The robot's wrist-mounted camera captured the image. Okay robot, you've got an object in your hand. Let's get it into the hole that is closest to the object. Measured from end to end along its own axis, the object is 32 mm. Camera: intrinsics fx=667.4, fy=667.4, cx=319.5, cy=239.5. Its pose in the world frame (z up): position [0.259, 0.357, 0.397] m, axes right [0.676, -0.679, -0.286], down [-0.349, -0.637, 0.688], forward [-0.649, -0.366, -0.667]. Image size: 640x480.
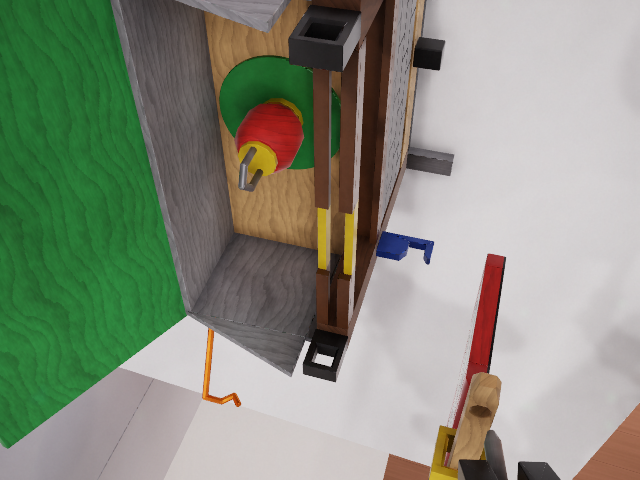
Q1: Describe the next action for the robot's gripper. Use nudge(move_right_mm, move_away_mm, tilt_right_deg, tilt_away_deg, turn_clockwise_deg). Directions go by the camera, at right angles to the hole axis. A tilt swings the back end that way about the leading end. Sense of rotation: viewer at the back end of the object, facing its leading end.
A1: nudge(-3.7, -4.2, -15, 0, 0)
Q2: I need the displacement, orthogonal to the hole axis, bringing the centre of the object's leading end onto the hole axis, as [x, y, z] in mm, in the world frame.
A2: [-0.2, 5.6, 0.0]
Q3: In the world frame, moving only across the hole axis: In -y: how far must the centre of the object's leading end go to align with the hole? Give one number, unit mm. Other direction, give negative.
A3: -5.6
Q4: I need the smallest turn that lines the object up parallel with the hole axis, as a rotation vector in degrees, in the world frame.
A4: [-9, -11, 0]
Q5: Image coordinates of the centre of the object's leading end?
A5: [490, 430]
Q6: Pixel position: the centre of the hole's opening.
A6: [480, 411]
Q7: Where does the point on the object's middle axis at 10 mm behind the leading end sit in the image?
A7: [495, 461]
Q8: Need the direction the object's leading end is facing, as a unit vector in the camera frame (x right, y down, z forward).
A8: [0.04, -0.70, 0.71]
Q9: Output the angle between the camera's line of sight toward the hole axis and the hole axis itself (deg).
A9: 58°
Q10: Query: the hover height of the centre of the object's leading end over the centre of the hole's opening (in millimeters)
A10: 3.3 mm
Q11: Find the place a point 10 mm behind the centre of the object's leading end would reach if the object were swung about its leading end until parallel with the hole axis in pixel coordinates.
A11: [486, 460]
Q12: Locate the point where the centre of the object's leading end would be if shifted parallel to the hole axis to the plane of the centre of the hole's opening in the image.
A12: [491, 421]
